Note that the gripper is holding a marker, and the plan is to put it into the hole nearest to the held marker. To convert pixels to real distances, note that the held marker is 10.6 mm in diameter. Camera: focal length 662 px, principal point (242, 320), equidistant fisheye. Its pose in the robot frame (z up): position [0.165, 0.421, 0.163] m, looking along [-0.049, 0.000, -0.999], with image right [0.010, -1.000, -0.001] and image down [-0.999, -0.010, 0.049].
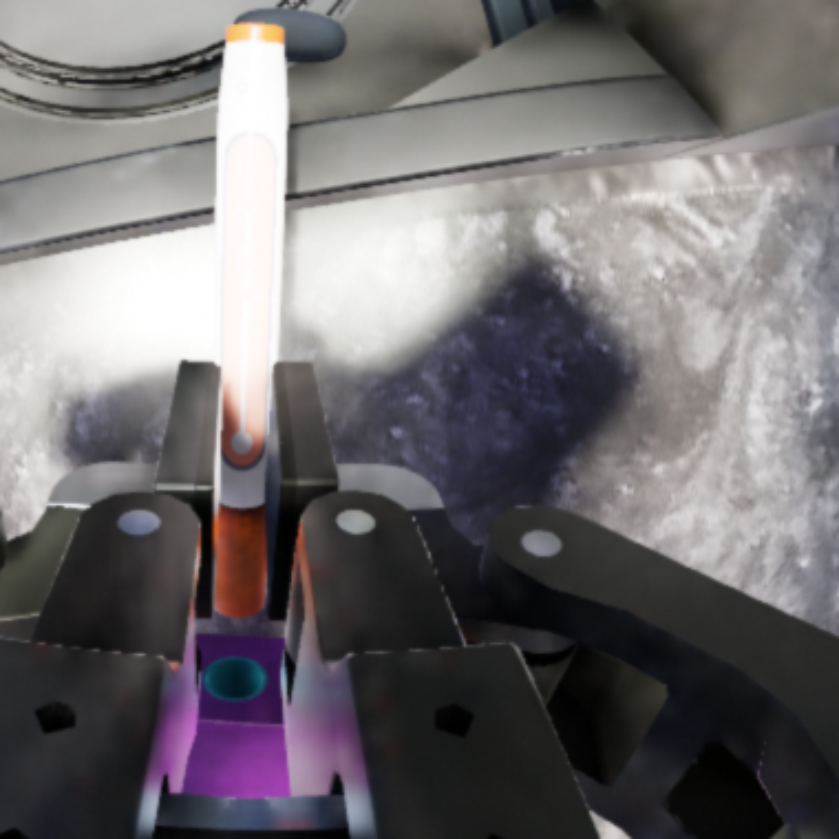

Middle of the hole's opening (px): (234, 678)
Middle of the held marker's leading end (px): (238, 601)
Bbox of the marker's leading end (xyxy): [210, 584, 265, 619]
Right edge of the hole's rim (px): (263, 678)
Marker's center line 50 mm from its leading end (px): (246, 344)
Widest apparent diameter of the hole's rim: 58 px
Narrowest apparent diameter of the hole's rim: 39 px
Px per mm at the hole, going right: 5.0
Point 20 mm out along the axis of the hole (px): (235, 604)
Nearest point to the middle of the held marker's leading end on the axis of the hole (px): (235, 600)
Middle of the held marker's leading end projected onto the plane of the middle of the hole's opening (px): (237, 679)

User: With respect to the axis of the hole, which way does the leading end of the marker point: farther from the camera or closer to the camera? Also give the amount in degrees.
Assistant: Farther, 2°

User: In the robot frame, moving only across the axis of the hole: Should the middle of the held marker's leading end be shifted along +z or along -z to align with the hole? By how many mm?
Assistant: -z, 0.3 mm

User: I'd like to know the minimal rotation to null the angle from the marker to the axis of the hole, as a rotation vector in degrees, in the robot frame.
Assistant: [0, 2, 1]

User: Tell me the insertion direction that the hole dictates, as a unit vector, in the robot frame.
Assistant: [-0.98, 0.00, -0.20]

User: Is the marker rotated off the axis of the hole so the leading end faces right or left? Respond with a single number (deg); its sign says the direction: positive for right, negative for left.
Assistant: -1

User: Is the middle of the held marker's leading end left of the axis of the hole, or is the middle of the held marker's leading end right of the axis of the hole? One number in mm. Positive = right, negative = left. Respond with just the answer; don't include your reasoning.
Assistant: 0.5
